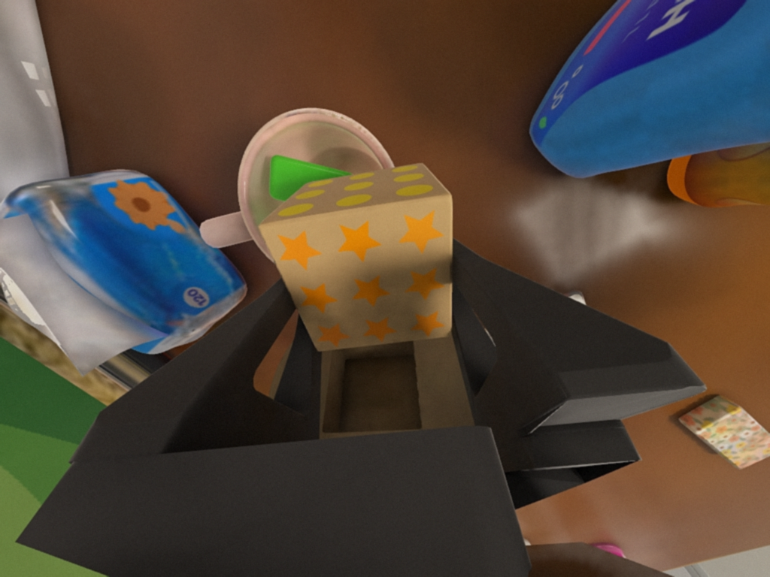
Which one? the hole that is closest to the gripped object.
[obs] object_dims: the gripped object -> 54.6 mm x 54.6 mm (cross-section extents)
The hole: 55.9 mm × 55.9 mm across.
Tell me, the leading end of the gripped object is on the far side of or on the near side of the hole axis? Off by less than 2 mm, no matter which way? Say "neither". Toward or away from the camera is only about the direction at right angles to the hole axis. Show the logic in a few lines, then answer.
Leading end at [382, 302], hole at [371, 379]
Gap along the axis ≈ 54.3 mm
Pushed straight in, it lands at [393, 349]
Its miss has a component of 20.6 px to the far side
Scale that way ≈ 1.5 px/mm
Offset = 20.6 / 1.5 = 13.7 mm
=> Far side
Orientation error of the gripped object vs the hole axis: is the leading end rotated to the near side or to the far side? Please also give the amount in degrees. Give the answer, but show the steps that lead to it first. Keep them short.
Leading end at [382, 302]
50 mm back along its center line: [361, 198]
If it were straight, that would be at [362, 216]
The difference has a component of 22.6 px to the far side
At about 1.65 px/mm, that's 22.6 / 1.65 = 13.7 mm
Its back end leans asin(13.7 / 50) = 16° that way, so its leading end points to the near side
=> 16° to the near side
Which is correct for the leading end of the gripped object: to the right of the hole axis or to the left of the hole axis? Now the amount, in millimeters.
19.3 mm right
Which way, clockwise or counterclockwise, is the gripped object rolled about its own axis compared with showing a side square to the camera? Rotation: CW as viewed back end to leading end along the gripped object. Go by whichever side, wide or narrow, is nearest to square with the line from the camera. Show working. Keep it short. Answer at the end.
Across its leading end, its midline runs from [328, 309] to [438, 295]
Square to the camera, that would run from [328, 314] to [436, 291]
So it's rolled about 7° clockwise
=> Clockwise
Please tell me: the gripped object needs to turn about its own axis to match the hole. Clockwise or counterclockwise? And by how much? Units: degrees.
2° clockwise
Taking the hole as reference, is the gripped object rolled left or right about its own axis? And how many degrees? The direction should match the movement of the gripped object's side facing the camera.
2° right
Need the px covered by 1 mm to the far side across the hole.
1.6
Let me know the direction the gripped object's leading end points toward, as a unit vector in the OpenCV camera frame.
[0.15, 0.80, 0.57]
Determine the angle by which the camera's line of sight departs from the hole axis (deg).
20
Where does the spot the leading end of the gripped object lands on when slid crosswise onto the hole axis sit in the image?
[351, 340]
